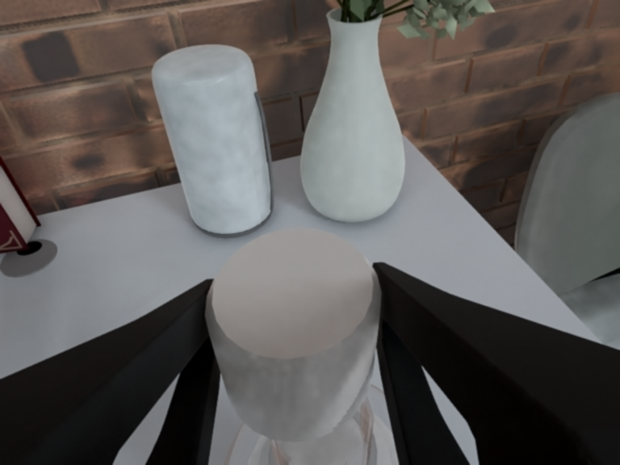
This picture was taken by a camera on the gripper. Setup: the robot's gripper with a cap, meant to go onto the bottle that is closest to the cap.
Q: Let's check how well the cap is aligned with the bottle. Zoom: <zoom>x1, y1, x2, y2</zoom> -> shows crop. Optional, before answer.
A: <zoom>170, 215, 420, 465</zoom>
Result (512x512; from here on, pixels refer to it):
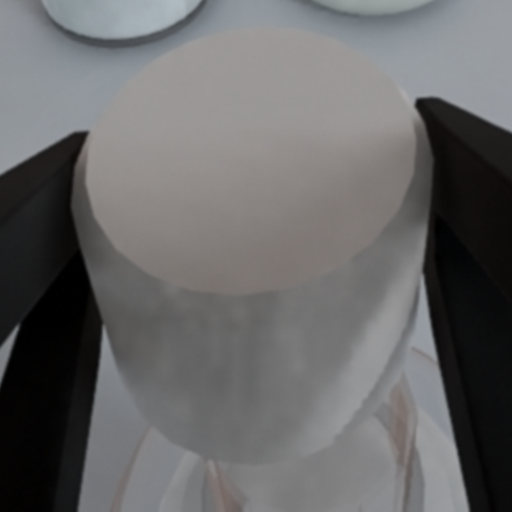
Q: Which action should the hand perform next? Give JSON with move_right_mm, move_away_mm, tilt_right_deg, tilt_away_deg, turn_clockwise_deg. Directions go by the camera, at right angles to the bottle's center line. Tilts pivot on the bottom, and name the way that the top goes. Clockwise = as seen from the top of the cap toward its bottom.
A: {"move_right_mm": 4.1, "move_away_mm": 3.3, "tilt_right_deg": -1, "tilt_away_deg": 1, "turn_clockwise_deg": 0}
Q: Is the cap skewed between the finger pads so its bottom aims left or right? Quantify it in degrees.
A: 0 degrees
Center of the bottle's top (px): (306, 409)
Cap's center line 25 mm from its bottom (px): (253, 172)
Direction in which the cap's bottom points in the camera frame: [0.03, 0.73, 0.69]
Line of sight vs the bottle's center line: 26 degrees
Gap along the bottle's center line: 34.5 mm
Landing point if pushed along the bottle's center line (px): (280, 434)
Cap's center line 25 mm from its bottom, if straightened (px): (248, 169)
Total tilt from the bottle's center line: 1 degree
